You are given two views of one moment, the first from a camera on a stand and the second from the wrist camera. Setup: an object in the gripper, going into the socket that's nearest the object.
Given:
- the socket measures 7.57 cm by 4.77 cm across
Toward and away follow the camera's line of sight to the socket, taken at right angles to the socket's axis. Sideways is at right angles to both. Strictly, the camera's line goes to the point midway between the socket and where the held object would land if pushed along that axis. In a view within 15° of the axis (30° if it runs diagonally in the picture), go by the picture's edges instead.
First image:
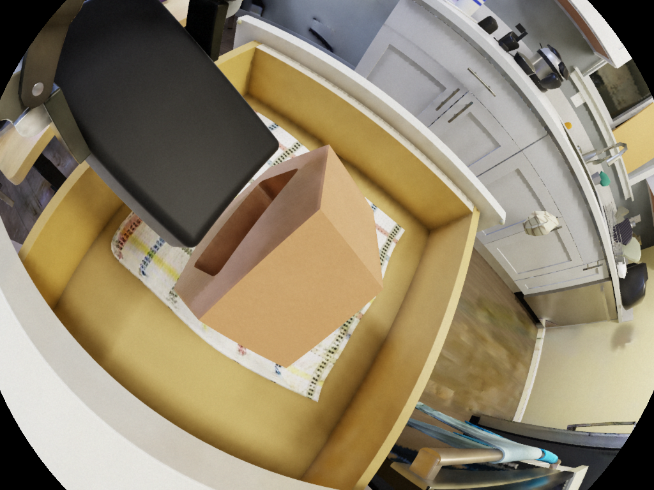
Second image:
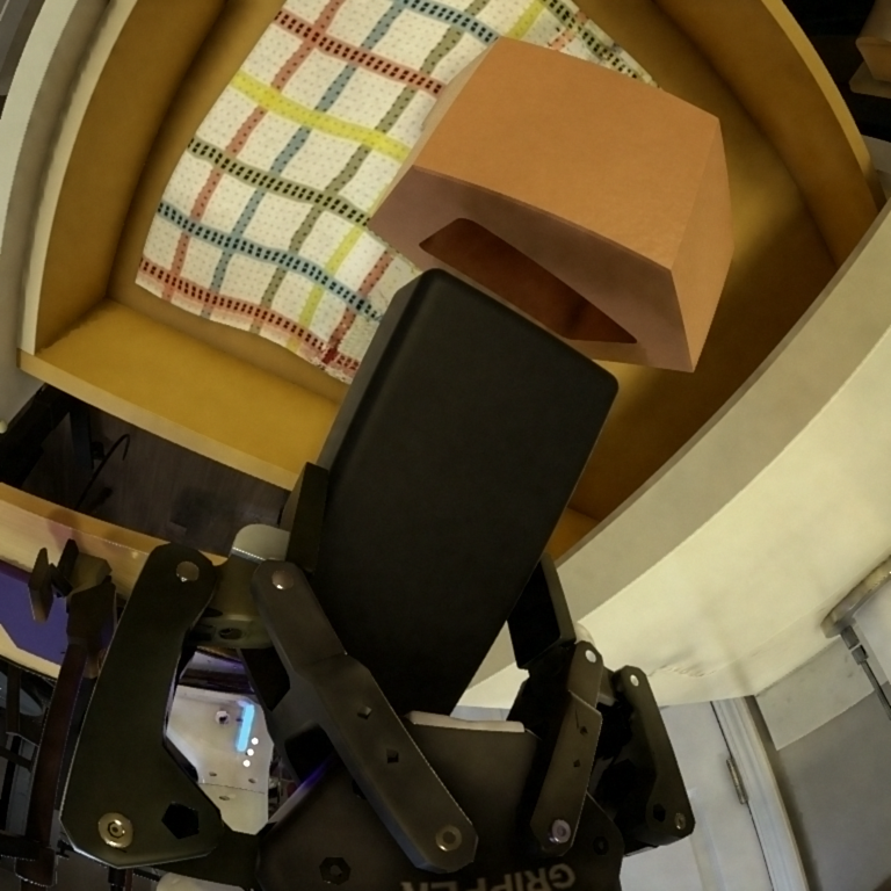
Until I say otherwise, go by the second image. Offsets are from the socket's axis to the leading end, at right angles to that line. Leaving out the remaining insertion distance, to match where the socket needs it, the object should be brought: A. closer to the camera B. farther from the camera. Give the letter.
B
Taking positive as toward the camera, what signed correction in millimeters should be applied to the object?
-2.3 mm
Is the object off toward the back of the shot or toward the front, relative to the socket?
Toward the front
